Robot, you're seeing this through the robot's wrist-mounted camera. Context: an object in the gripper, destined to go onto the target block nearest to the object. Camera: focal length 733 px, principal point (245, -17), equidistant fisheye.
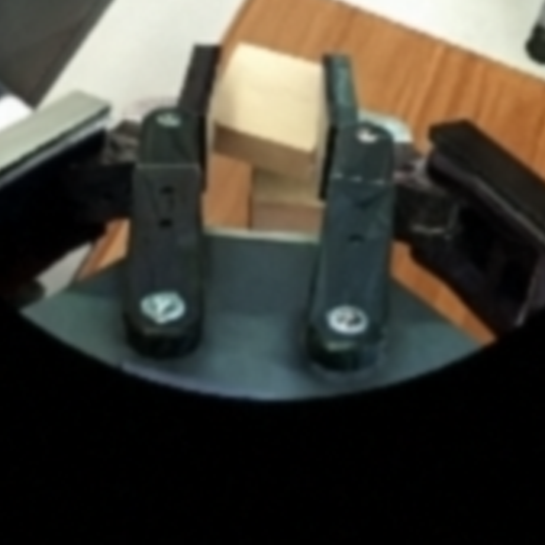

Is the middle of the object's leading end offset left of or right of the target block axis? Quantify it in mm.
left, 11 mm
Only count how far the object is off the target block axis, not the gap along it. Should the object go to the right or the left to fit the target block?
It should go to the right.
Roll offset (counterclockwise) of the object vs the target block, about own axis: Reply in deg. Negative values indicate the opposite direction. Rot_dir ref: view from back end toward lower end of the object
-14
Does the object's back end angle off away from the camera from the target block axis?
yes
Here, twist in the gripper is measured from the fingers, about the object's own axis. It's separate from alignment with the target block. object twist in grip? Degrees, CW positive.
+15°
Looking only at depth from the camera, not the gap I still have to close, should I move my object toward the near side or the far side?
Toward the near side.
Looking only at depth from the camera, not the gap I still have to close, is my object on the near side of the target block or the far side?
It's on the far side.
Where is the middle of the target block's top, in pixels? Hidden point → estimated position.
(304, 155)
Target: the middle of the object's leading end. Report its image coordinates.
(270, 125)
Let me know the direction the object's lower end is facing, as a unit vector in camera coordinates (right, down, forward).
[-0.03, 0.73, 0.68]
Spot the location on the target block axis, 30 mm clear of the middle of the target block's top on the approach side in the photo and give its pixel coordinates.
(315, 106)
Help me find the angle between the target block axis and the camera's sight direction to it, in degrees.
25 deg
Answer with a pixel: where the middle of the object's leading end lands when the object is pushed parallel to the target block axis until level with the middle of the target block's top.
(269, 140)
